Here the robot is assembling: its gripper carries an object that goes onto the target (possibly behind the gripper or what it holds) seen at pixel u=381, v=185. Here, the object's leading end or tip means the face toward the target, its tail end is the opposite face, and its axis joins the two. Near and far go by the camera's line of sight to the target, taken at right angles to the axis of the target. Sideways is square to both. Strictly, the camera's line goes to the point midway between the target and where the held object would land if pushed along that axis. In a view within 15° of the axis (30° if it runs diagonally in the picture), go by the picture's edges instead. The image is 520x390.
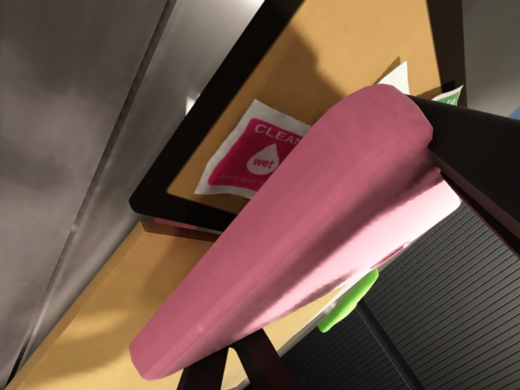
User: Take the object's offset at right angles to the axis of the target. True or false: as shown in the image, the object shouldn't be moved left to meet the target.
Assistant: True
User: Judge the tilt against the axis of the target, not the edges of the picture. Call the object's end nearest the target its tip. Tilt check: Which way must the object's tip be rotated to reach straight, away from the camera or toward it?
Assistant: The tip must be rotated 10° away from the camera.
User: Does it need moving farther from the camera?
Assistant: Yes.
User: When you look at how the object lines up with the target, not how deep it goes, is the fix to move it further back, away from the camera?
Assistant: Yes
